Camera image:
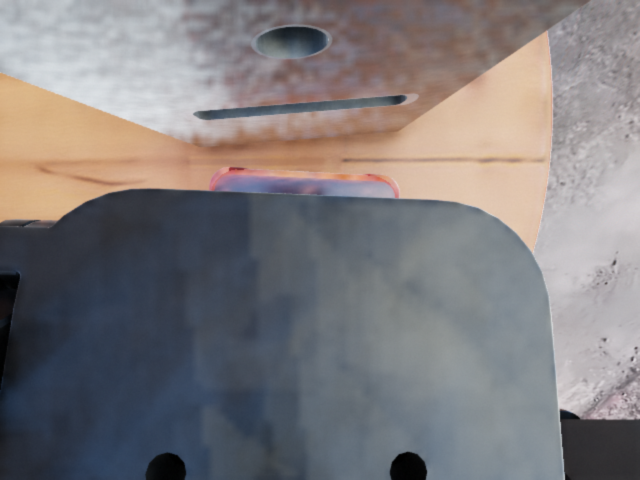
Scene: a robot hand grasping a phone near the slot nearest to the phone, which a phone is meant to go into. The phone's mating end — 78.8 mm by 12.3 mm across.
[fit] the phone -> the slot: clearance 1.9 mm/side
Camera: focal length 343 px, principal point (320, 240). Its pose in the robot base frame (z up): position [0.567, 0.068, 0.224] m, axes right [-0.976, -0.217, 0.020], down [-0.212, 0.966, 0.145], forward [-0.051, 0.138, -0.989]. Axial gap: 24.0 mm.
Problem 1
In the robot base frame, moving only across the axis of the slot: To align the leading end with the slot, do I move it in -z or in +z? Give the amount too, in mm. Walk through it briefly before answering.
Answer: Move right ≈ -0.3 mm, along [-0.96, -0.30, -0.01]
Move away from the camera ≈ -5.0 mm, along [0.01, 0.00, -1.00]
z: -0.3 × -0.01 + -5.0 × -1.0 = 5.0 mm
Final answer: +z, 5.0 mm
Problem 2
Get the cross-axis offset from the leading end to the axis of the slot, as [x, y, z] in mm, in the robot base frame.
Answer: [0.2, 0.1, 5.0]
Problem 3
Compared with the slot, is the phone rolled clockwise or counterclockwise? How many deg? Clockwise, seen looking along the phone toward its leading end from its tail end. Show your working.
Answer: Across its leading end, its midline runs from (220, 166) to (391, 175)
Matched to the slot, that would run from (221, 166) to (391, 175)
So it's rolled about 2° clockwise
Final answer: Clockwise, 2°
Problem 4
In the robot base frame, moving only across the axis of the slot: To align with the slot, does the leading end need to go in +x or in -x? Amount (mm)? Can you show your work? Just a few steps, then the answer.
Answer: Move right ≈ -0.3 mm, along [-0.96, -0.30, -0.01]
Move away from the camera ≈ -5.0 mm, along [0.01, 0.00, -1.00]
x: -0.3 × -0.96 + -5.0 × 0.01 = 0.2 mm
Final answer: +x, 0.2 mm
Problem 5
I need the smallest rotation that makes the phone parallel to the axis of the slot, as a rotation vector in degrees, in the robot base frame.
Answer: [-2, -1, 7]
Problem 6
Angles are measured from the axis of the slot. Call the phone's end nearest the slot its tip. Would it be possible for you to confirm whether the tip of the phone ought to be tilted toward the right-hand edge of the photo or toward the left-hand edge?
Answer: It ought to be tilted toward the left-hand edge.
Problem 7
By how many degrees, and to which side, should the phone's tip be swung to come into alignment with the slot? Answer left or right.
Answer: 7 degrees, left
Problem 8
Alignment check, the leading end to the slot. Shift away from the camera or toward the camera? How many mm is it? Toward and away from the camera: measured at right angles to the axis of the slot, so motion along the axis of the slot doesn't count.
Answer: Toward, 5.0 mm
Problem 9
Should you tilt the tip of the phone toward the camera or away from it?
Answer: toward
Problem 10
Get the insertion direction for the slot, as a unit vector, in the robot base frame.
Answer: [0.30, -0.96, 0.00]
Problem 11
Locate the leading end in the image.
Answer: (307, 170)
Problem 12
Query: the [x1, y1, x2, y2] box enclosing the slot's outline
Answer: [194, 96, 406, 119]
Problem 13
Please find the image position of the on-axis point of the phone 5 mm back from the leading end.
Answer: (306, 183)
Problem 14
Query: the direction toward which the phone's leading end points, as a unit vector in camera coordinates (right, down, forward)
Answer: [0.05, -0.99, -0.11]
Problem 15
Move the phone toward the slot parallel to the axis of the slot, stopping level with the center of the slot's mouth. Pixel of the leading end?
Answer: (302, 110)
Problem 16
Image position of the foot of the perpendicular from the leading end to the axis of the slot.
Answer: (306, 170)
